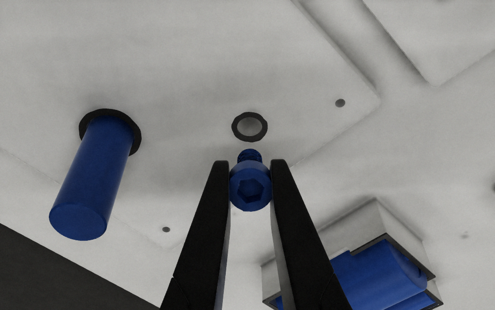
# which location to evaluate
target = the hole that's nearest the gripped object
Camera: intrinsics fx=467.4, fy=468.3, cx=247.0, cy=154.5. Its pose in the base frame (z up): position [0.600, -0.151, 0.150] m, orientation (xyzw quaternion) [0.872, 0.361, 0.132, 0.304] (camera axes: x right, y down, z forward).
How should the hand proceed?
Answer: Tilt the gripped object's tail end 22 deg further from the camera, pivoting on its leading end. Shift the gripped object 2.5 mm nearer to the camera. Then guide it straight in.
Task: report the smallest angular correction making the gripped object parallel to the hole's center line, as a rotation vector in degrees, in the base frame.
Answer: [15, 16, 0]
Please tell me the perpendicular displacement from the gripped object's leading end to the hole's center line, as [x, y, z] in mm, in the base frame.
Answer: [-1.7, 1.9, 0.0]
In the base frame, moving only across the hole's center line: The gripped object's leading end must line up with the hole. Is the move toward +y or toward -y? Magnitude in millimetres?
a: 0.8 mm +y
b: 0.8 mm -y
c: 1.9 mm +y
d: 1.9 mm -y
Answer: c
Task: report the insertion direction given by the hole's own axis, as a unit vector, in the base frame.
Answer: [0.00, 0.00, -1.00]
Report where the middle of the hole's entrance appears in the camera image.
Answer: (249, 127)
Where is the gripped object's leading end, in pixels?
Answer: (249, 159)
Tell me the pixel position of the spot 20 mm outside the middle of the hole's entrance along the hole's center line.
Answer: (250, 164)
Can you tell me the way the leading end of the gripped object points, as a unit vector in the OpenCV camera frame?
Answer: [0.00, -0.28, 0.96]
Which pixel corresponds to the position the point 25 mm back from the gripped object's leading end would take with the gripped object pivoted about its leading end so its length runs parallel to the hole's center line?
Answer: (250, 215)
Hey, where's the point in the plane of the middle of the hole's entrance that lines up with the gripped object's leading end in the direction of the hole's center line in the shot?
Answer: (249, 133)
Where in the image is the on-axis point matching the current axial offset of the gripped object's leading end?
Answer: (250, 154)
